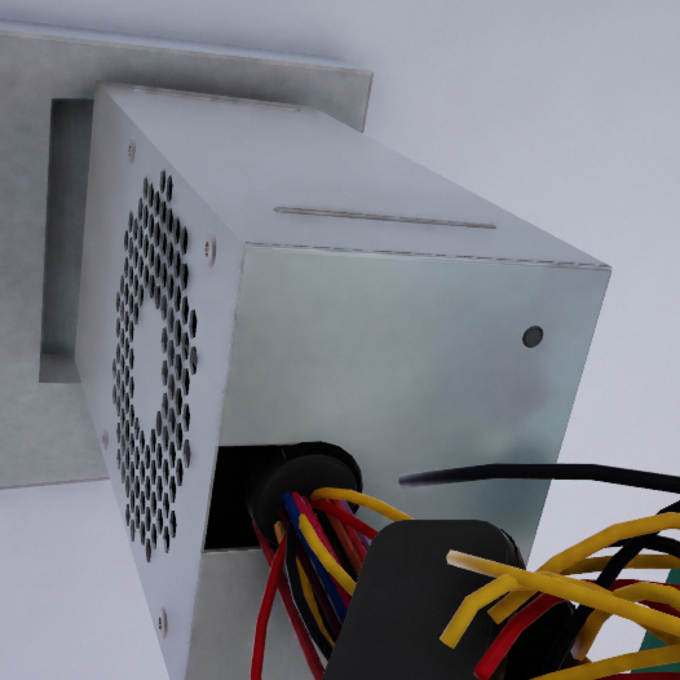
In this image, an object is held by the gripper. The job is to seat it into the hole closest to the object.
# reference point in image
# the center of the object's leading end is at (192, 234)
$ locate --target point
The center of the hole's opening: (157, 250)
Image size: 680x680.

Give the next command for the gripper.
Swing the object's tail end 5° right, pivoting on its leading end. Move the object 9.7 mm left and 5.4 mm down in the image. Then guide it straight in.
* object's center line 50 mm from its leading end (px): (235, 290)
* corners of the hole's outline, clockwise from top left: (51, 95), (278, 114), (242, 375), (38, 384)
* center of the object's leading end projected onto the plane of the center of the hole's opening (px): (187, 229)
